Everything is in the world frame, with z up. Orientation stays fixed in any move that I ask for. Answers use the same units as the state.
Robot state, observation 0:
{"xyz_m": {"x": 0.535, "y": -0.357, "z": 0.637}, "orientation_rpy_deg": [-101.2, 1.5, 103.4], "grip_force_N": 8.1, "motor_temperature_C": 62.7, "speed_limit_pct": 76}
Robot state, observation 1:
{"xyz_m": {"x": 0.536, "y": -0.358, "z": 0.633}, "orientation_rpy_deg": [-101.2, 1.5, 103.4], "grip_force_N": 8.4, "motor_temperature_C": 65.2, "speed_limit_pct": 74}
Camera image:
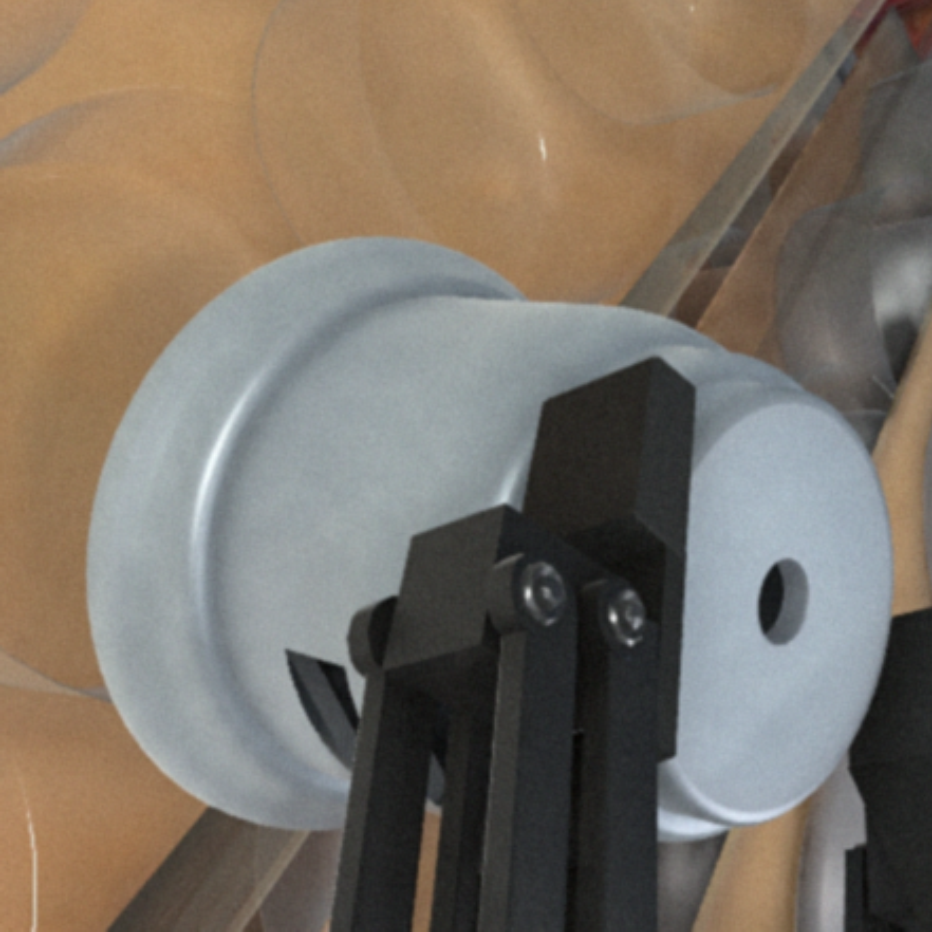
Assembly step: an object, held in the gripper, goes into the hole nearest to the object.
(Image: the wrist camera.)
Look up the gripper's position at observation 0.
{"x": 0.535, "y": -0.357, "z": 0.637}
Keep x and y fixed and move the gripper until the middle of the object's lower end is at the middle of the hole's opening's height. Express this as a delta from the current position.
{"x": 0.000, "y": 0.000, "z": -0.017}
